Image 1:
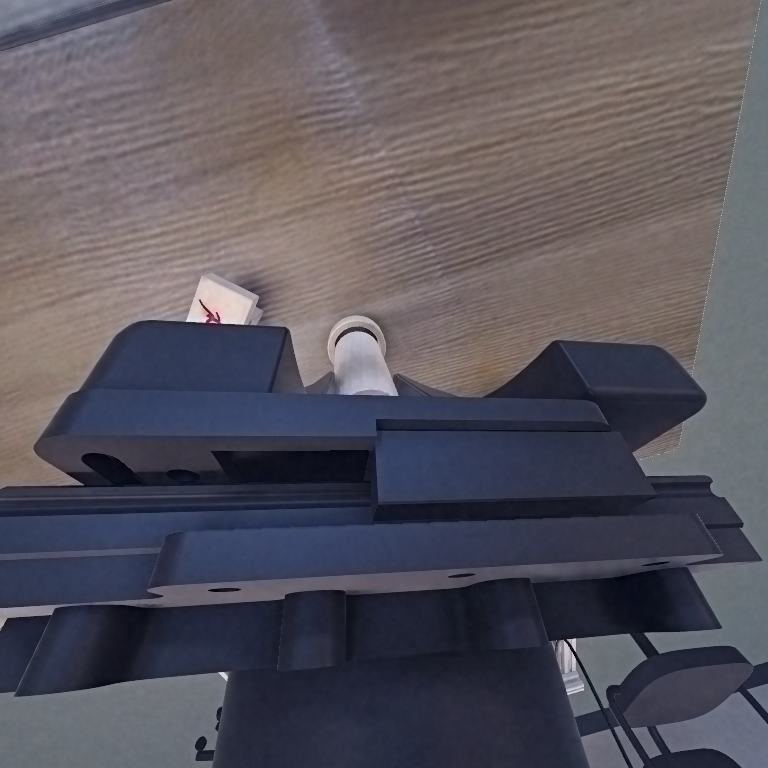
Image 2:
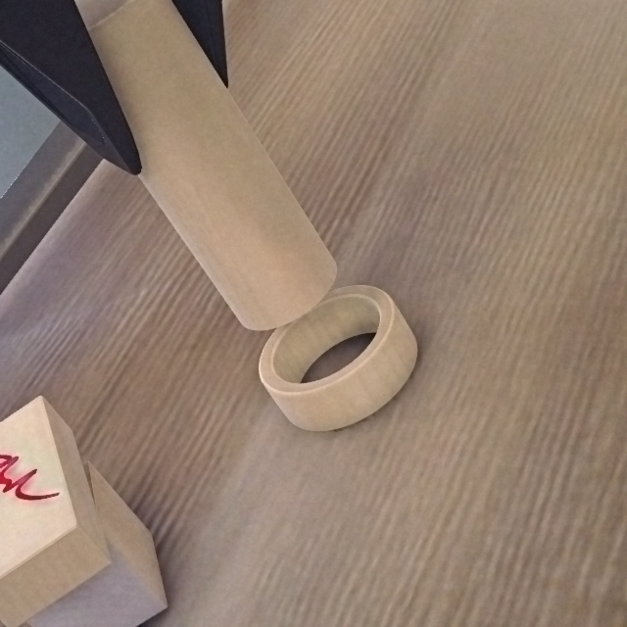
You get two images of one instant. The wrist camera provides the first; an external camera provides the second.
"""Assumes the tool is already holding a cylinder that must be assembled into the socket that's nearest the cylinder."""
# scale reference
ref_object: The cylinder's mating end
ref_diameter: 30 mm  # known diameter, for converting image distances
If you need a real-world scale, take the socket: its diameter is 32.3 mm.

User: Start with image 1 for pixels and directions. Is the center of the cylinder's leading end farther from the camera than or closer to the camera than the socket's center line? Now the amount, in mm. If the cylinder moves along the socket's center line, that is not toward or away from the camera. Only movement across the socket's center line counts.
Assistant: Closer, 2.5 mm
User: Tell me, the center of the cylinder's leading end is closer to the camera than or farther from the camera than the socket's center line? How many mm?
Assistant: Closer, 2.5 mm
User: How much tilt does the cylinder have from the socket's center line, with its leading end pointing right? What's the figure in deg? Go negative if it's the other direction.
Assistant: -1
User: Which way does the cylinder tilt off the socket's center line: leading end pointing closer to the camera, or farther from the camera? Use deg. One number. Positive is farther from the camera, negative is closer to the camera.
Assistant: +1
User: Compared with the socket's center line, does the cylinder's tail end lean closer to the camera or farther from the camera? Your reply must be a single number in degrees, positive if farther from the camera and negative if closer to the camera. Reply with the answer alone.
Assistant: -1
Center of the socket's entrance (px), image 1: [357, 349]
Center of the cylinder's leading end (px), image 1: [357, 353]
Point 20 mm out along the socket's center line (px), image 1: [358, 358]
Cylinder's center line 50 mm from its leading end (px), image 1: [362, 383]
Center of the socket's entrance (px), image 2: [324, 337]
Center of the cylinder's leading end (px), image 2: [287, 291]
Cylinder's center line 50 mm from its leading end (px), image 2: [189, 144]
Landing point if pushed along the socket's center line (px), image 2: [317, 336]
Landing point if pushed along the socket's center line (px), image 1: [356, 345]
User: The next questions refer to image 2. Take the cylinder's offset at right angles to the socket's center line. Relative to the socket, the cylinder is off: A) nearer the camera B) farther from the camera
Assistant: B
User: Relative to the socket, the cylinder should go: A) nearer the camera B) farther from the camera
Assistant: A
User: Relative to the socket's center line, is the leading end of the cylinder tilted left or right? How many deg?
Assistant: 0°
